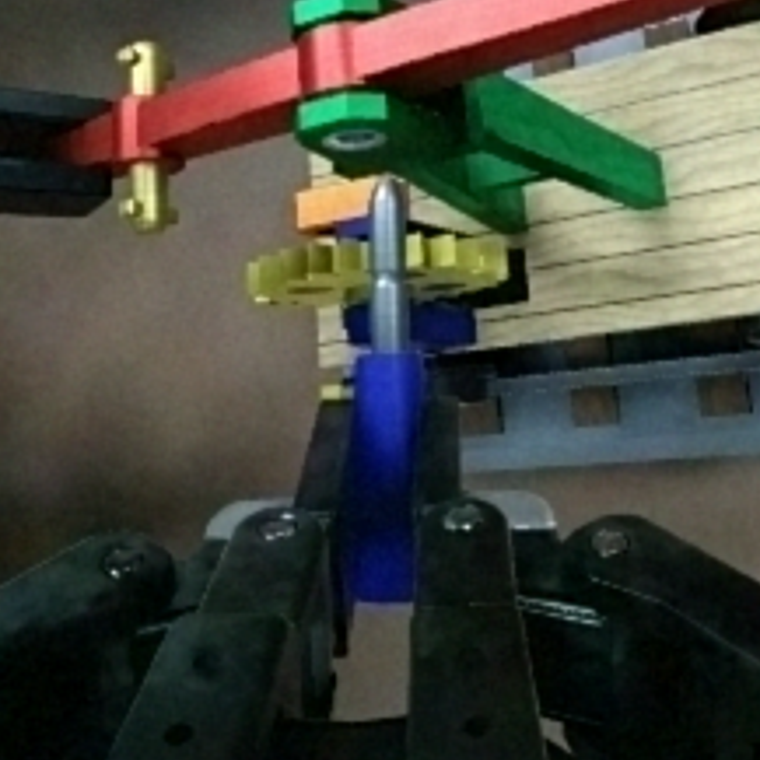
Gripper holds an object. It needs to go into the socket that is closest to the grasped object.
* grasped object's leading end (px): [386, 183]
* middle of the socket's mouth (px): [354, 139]
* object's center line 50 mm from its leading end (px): [392, 463]
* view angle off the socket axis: 72.2 degrees
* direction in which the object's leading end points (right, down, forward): [-0.03, -0.97, 0.25]
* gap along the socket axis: 8.2 mm
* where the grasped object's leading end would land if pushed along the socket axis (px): [383, 142]

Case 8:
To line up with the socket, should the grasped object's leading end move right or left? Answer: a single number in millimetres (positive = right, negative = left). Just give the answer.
-5.4

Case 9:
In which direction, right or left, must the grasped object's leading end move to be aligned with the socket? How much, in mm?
left, 5.4 mm

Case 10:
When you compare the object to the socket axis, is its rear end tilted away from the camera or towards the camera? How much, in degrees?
away, 1.2 degrees

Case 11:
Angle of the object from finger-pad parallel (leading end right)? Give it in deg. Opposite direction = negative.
0.0

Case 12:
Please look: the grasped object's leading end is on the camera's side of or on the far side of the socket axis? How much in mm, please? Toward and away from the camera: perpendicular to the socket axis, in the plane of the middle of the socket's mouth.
far side, 2.7 mm

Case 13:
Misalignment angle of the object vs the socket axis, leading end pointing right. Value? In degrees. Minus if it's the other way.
3.0

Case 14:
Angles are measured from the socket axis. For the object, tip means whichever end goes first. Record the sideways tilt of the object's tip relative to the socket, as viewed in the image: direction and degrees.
Right, 3.0°
